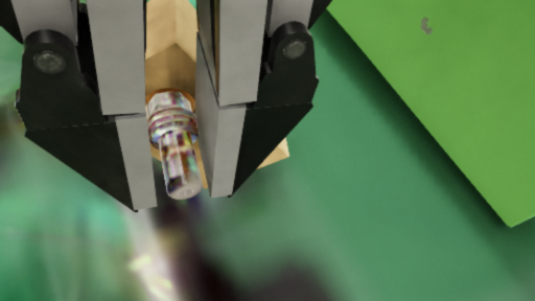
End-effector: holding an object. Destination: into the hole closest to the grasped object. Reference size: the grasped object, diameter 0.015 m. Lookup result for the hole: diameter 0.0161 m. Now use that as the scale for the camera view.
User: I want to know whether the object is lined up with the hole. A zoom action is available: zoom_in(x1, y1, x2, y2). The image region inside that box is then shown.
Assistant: zoom_in(30, 10, 240, 220)
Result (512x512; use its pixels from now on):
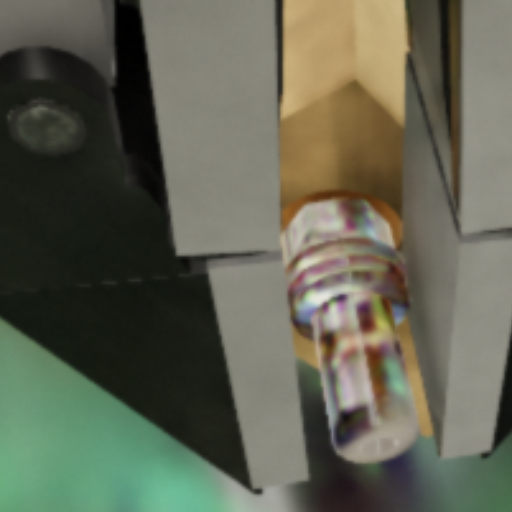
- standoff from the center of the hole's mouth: 3 mm
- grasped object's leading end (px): [334, 226]
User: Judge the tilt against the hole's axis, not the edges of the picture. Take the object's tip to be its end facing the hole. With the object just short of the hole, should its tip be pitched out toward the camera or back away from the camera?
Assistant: Back away from the camera
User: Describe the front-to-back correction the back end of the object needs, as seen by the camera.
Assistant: Leaning toward the camera
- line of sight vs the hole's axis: 49.9 degrees
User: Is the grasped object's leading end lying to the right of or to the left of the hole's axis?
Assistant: left
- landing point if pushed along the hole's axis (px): [334, 205]
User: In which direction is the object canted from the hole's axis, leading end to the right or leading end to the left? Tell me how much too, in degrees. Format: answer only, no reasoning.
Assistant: left, 9.0 degrees
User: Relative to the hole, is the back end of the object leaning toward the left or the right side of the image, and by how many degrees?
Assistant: Toward the right side, 9.0 degrees
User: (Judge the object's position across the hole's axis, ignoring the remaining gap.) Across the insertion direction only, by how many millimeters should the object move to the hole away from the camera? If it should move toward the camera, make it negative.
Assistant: +5 mm
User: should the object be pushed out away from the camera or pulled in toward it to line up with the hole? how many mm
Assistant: pushed out away from the camera, 5 mm
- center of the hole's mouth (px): [340, 231]
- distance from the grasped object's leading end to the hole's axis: 5 mm
